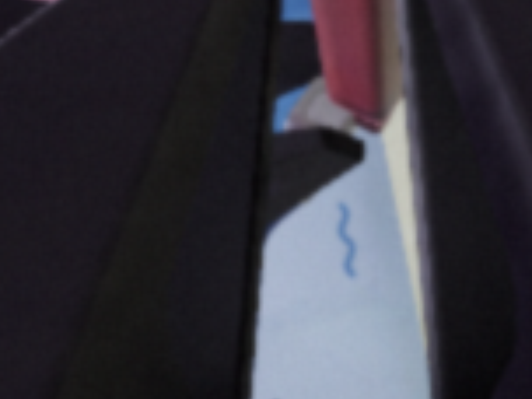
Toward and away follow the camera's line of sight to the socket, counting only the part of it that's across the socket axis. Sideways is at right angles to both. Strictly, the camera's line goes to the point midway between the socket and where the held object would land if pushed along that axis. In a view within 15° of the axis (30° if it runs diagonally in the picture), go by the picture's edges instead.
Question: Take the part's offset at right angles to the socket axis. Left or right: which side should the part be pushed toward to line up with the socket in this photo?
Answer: left
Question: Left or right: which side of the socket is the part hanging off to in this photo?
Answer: right
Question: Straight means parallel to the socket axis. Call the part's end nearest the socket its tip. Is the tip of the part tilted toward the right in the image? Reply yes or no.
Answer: yes
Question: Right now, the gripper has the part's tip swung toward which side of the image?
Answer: Right
